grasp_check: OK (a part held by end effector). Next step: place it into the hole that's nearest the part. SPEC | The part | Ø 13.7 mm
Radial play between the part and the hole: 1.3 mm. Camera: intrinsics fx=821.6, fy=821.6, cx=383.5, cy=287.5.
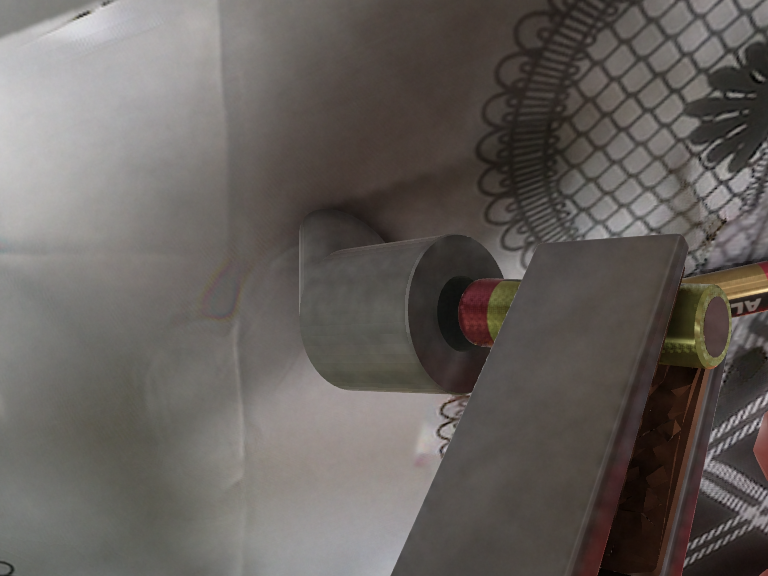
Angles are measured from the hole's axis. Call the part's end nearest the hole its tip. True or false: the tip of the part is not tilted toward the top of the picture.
False

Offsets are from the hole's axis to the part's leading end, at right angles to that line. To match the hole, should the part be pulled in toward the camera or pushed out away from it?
Pushed out

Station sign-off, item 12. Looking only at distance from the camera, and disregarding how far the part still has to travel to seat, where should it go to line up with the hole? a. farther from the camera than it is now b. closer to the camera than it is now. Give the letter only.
a
